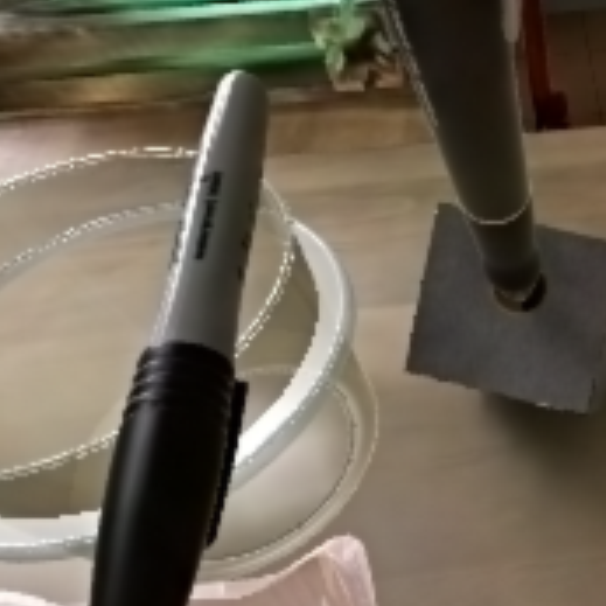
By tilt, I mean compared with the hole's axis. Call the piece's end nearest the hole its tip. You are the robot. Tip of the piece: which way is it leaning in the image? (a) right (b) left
b
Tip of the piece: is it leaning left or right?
Left.
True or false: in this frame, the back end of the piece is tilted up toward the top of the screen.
True
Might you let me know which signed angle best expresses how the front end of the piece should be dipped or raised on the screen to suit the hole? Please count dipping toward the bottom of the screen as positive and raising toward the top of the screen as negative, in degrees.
-11°
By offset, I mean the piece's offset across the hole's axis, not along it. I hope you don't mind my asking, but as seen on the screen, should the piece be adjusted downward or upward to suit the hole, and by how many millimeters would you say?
Upward, 2.4 mm
